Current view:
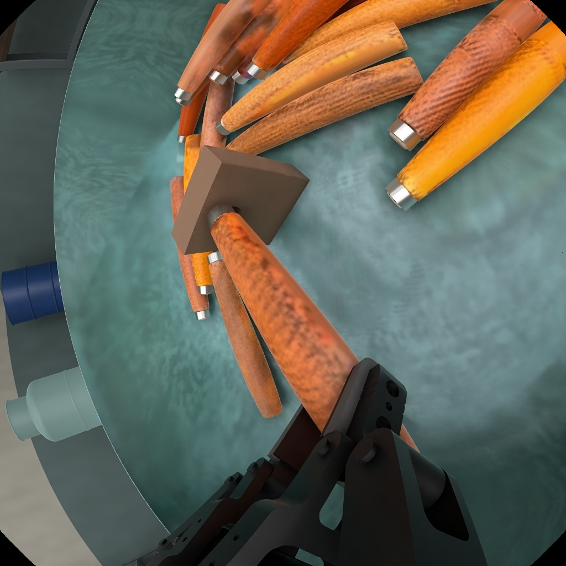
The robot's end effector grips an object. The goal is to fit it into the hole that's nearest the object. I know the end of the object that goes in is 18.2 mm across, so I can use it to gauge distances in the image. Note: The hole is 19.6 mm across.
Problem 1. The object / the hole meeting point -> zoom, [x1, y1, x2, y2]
[160, 150, 300, 290]
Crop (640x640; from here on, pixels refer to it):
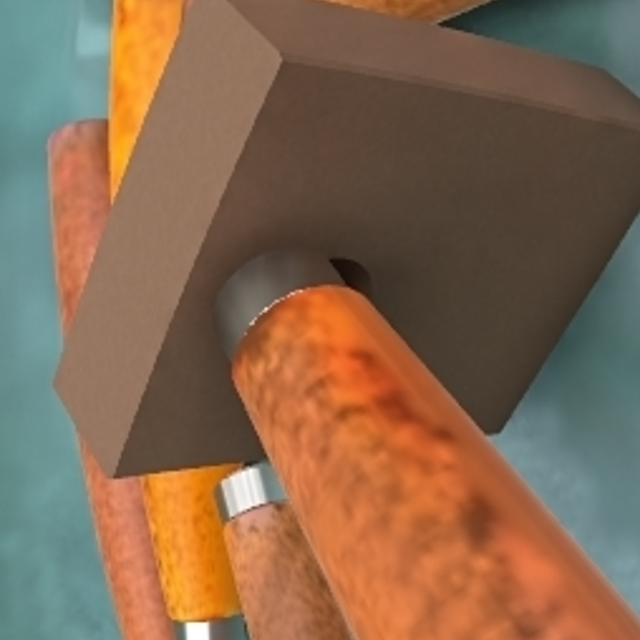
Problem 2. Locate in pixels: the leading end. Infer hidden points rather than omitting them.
(270,294)
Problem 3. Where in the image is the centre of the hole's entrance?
(312,315)
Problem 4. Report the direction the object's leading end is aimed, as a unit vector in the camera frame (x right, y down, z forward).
[-0.52, -0.75, 0.41]
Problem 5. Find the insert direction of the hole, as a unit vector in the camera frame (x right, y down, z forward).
[-0.60, -0.73, 0.33]
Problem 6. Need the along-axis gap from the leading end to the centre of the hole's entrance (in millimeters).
2 mm
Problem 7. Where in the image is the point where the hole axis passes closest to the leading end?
(318,323)
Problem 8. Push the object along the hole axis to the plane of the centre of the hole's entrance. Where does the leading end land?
(264,286)
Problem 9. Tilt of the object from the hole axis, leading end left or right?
Right
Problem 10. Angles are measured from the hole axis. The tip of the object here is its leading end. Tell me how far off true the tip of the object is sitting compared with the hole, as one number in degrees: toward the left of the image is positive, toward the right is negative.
-4°
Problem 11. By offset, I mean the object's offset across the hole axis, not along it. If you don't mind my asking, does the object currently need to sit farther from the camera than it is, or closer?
farther
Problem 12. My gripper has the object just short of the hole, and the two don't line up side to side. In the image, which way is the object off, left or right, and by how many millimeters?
Left, 3 mm
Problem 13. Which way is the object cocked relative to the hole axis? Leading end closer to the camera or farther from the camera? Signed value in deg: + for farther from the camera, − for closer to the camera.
5
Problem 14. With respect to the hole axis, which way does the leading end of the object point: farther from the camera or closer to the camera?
Farther
